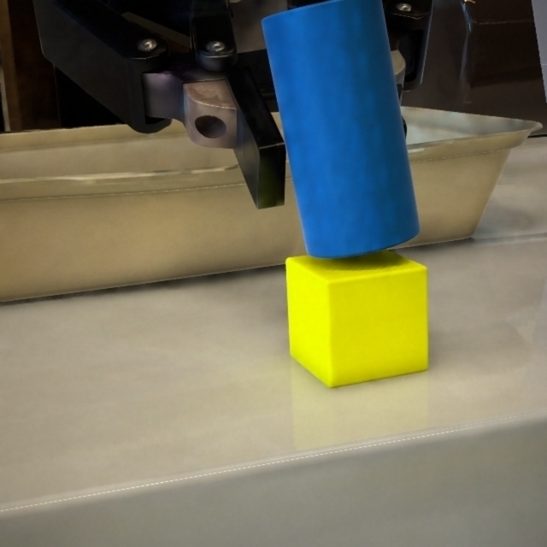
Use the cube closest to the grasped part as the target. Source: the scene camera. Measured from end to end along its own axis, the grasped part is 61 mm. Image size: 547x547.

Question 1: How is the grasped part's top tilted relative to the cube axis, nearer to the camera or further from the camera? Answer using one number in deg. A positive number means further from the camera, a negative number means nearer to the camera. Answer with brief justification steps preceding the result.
If it were straight, the grasped part would be seen about 77° from end-on
It's seen about 79° from end-on
Its top leans 79 - 77 = 2° further from the camera, so its bottom points nearer to the camera
Answer: 2

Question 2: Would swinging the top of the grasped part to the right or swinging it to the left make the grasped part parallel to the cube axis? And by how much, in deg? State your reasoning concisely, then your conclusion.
Bottom at (363,242)
50 mm back along its center line: (325,50)
If it were straight, that would be at (359,45)
The difference has a component of 34.0 px to the left
At about 4.04 px/mm, that's 34.0 / 4.04 = 8.4 mm
Its top leans asin(8.4 / 50) = 10° that way, so its bottom points to the right
Answer: Right, 10 deg

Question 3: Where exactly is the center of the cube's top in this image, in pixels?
(354,261)

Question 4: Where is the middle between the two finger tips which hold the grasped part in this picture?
(334,171)

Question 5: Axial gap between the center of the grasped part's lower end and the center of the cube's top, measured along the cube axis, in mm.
4.0 mm

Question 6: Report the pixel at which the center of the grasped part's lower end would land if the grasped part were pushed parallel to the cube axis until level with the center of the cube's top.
(364,258)
